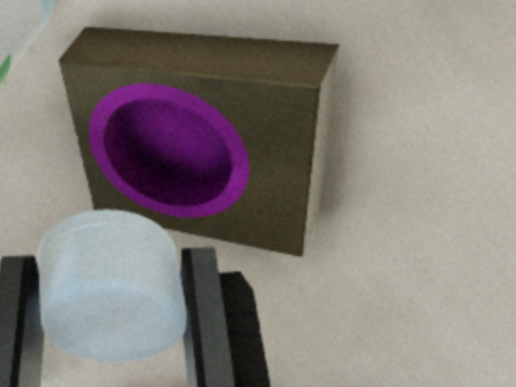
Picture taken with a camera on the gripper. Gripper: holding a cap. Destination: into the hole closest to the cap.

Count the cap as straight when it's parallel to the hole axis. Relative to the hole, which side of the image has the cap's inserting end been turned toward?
Left
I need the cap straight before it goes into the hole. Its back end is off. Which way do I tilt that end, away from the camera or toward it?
Away from the camera.
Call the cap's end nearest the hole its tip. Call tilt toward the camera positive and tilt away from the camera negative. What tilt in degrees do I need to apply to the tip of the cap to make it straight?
+10°
